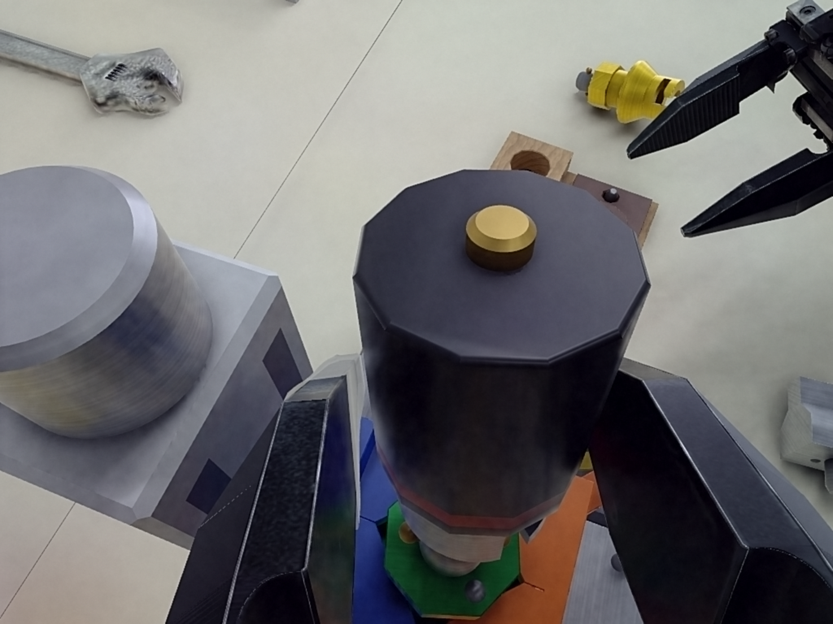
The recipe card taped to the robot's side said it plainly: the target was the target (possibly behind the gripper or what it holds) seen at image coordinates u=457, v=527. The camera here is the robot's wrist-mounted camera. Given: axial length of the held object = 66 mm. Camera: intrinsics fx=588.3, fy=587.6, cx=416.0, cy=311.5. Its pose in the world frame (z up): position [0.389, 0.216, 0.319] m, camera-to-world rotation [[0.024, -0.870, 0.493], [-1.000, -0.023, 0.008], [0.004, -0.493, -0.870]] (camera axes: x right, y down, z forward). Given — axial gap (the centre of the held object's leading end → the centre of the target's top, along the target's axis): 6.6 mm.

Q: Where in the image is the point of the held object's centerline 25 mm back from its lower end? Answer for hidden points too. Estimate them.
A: [480, 416]

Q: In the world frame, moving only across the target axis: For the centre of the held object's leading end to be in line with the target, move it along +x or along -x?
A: -x

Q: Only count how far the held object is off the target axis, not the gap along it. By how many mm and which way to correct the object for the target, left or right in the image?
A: 2.8 mm left

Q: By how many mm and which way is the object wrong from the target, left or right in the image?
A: 2.8 mm right

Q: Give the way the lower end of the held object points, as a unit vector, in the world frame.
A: [-0.22, -0.03, -0.98]

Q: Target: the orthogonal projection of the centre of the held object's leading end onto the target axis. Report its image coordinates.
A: [459, 521]

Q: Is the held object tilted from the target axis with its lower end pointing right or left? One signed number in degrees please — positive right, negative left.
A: +1

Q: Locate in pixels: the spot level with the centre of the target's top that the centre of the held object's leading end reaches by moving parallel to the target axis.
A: [469, 492]

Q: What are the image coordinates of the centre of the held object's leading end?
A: [472, 484]

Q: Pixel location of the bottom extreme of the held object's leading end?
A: [477, 563]

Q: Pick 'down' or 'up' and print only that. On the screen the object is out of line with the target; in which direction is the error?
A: up

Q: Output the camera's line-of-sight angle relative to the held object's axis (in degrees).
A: 26

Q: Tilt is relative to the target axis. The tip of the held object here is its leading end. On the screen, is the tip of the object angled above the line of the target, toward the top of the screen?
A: No

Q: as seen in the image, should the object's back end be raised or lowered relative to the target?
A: it should be lowered.

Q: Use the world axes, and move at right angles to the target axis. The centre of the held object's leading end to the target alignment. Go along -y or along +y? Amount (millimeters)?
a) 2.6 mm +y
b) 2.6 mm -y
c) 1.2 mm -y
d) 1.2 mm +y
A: a

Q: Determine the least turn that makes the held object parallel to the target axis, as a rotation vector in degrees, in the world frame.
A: [2, -12, 0]

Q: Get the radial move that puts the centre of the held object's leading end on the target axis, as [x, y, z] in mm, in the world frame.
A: [-7.0, 2.6, 0.0]
